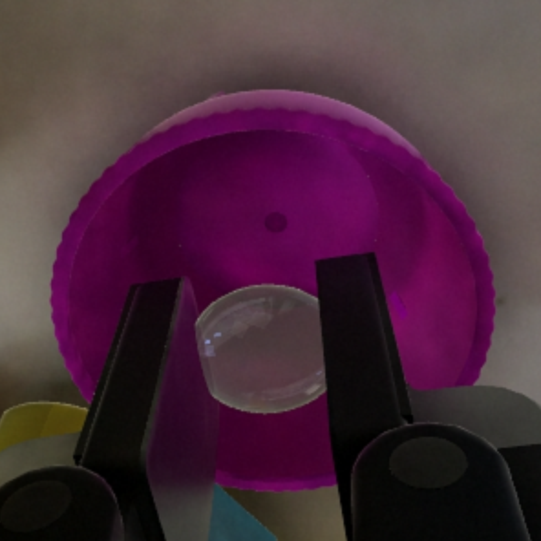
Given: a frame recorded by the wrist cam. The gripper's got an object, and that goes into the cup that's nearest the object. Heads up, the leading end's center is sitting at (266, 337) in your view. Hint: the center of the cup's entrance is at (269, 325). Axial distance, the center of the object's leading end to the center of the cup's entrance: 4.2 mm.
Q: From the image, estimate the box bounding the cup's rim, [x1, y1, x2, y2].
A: [68, 131, 476, 482]
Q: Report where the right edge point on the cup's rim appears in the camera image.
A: (475, 338)
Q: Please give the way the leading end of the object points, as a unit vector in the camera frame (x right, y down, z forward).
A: [0.03, -0.55, 0.83]
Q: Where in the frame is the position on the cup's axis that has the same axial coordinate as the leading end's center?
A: (267, 342)
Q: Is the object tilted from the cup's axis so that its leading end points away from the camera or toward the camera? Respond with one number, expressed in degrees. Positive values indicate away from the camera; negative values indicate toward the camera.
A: -6
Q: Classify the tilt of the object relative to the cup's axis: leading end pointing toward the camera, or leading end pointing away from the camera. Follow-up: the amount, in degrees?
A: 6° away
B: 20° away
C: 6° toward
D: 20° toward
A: C
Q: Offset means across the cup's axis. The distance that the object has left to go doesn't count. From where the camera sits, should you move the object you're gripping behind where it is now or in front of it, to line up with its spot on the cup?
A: Behind
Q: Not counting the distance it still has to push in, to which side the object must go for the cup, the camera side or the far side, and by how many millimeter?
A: To the far side, 0.8 mm.
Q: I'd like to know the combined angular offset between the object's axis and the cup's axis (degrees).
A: 7°
